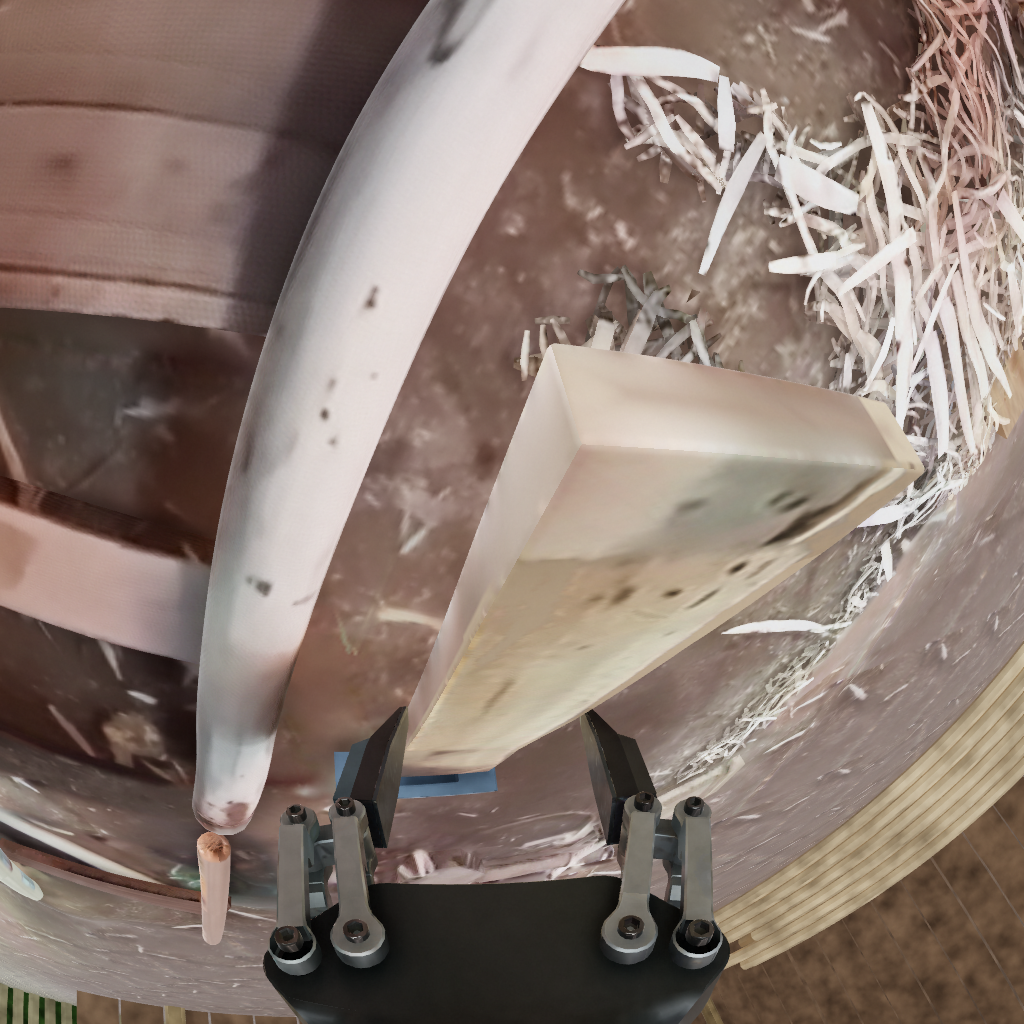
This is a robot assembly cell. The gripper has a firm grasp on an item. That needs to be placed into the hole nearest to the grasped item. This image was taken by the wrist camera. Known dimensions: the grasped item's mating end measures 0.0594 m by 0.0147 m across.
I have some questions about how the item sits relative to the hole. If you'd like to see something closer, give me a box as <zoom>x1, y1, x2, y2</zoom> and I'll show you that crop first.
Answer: <zoom>240, 590, 520, 870</zoom>
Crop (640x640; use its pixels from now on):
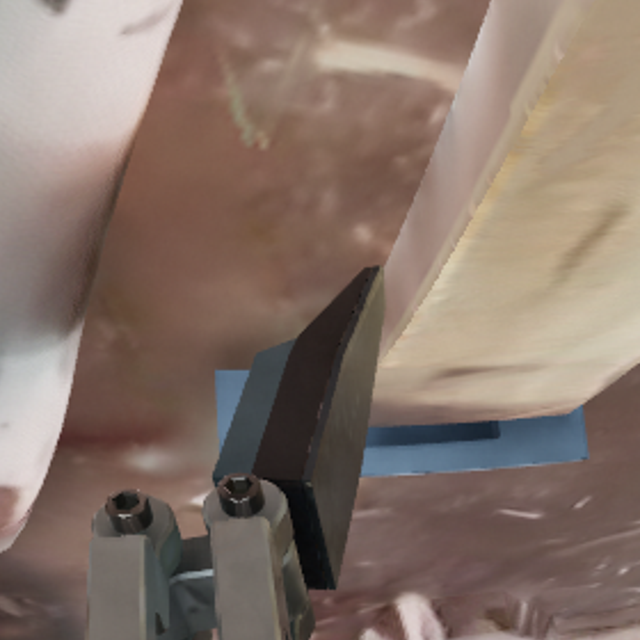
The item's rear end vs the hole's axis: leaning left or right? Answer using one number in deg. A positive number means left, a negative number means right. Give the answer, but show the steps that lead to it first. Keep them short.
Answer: Leading end at (460, 398)
50 mm back along its center line: (488, 374)
If it were straight, that would be at (486, 379)
The difference has a component of 2.3 px right
At about 4.26 px/mm, that's 2.3 / 4.26 = 0.5 mm
Its rear end leans asin(0.5 / 50) = 1° that way, so its leading end points left
Answer: -1
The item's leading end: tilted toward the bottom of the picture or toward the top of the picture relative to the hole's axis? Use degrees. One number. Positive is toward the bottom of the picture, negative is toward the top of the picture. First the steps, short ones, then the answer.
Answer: Leading end at (460, 398)
50 mm back along its center line: (488, 374)
If it were straight, that would be at (486, 379)
The difference has a component of 5.5 px toward the top of the picture
At about 4.12 px/mm, that's 5.5 / 4.12 = 1.3 mm
Its rear end leans asin(1.3 / 50) = 1° that way, so its leading end points toward the bottom of the picture
Answer: 1
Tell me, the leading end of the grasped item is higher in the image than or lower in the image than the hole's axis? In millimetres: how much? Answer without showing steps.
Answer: 6.0 mm higher
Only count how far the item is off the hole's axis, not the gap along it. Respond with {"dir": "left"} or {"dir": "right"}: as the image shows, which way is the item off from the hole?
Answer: {"dir": "right"}
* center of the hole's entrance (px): (389, 417)
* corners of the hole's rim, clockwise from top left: (277, 392), (494, 383), (500, 439), (281, 450)
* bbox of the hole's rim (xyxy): [277, 383, 500, 450]
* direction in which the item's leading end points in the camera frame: [-0.25, 0.55, 0.80]
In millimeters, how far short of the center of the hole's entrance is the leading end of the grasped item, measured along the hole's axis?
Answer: Can't tell exactly when looking along the axis: probably 0 to 18 mm. A side view would settle it.
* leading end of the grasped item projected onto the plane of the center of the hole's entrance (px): (455, 401)
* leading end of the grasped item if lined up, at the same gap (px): (391, 415)
